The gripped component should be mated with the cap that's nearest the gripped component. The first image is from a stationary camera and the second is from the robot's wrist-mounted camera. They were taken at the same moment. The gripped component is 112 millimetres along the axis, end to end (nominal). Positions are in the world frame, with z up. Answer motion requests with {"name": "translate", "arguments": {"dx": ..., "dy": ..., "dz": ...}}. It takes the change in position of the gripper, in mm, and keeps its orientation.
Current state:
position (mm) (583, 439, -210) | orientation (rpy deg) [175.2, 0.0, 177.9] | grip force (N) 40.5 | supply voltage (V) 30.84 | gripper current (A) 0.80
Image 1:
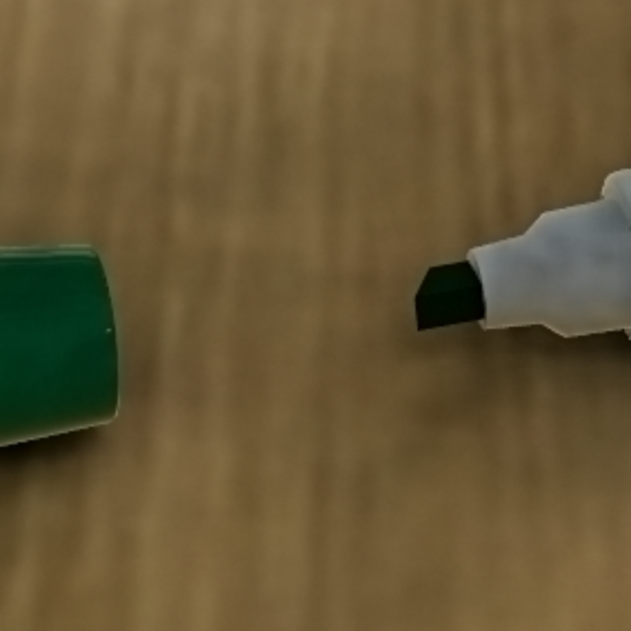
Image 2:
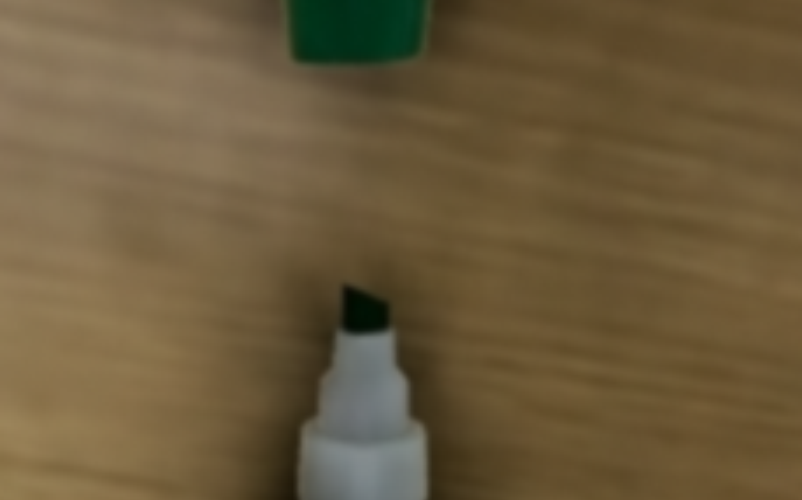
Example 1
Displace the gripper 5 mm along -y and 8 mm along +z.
{"name": "translate", "arguments": {"dx": 0, "dy": -5, "dz": 8}}
